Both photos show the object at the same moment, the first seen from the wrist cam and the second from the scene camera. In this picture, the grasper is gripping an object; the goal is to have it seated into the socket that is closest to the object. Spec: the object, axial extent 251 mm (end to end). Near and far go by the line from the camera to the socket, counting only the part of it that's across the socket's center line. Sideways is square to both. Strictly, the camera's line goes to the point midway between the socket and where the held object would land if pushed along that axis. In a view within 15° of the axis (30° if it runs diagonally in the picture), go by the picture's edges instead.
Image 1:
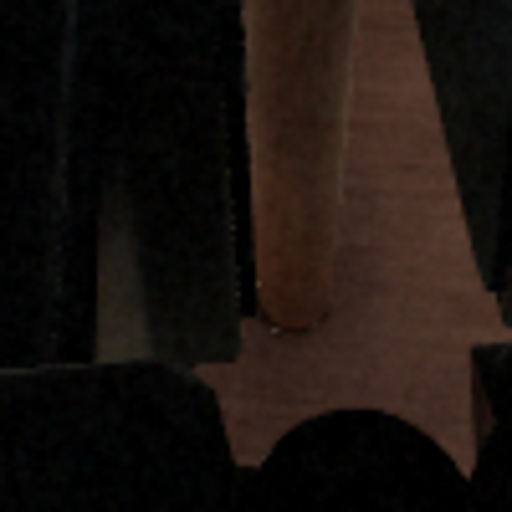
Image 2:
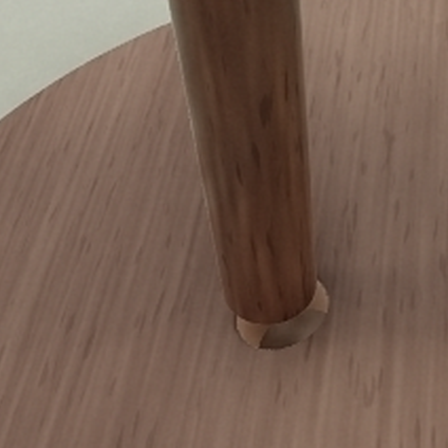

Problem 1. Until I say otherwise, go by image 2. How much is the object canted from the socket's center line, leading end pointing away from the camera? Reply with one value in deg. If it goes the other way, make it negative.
7
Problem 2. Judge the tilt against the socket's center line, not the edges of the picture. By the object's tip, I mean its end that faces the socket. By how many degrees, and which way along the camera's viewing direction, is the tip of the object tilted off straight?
7° away from the camera
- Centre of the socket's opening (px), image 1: (291, 291)
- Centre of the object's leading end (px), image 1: (295, 288)
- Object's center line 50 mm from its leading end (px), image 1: (297, 180)
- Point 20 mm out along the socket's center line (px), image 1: (289, 287)
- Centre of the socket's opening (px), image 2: (280, 306)
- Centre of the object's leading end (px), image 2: (270, 288)
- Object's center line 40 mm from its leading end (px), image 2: (240, 52)
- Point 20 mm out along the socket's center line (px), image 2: (231, 210)
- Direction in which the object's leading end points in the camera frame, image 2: [-0.04, 0.64, 0.77]
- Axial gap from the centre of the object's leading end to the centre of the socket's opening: 5.2 mm
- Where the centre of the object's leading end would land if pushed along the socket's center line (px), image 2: (281, 310)
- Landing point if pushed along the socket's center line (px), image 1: (295, 289)
